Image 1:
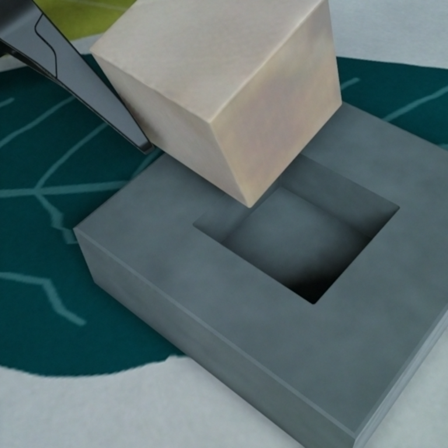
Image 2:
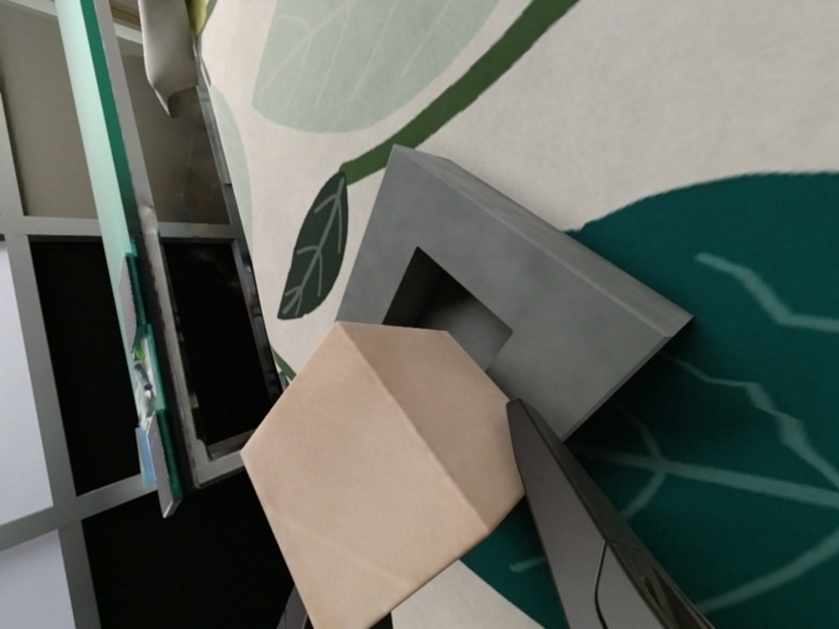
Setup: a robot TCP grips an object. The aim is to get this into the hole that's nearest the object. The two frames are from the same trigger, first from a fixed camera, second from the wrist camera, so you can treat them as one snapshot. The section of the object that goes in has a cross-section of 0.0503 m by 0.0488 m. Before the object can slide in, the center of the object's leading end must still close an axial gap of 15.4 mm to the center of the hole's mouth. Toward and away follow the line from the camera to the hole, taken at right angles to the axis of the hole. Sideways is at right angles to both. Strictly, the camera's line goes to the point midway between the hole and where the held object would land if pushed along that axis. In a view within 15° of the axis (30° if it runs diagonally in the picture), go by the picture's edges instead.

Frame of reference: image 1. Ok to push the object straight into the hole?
Not yet. Tilt the object's tail end 11 deg right and 13 deg farther from the camera, pivoting on its leading end. Roll it 3 deg counterclockwise, as seen from its tail end. Shift the object 18.6 mm right and 29.1 mm closer to the camera. Then push it straight in.
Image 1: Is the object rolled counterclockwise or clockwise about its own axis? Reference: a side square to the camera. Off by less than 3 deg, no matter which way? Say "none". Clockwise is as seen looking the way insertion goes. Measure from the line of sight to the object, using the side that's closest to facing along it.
counterclockwise
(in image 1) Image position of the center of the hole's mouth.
x=296, y=215
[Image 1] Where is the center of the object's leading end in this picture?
x=242, y=123
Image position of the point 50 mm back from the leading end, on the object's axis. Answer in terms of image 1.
x=202, y=21
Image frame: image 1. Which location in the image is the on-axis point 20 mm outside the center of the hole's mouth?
x=298, y=175
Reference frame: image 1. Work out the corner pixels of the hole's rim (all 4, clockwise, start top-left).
x=191, y=224, x=280, y=142, x=400, y=206, x=315, y=306
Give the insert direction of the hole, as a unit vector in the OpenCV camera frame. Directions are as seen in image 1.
[0.05, 0.62, 0.79]
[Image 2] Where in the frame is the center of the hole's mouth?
x=431, y=335
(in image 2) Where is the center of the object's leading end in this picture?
x=447, y=434
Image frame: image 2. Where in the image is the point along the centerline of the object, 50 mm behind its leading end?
x=333, y=485
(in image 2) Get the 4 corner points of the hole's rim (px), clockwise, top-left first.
x=416, y=244, x=513, y=330, x=447, y=425, x=375, y=338
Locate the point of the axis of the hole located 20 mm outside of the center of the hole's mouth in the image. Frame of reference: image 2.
x=393, y=345
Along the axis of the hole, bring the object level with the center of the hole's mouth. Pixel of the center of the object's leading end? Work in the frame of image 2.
x=475, y=418
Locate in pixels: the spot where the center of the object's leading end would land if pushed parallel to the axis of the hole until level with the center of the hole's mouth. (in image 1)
x=243, y=154
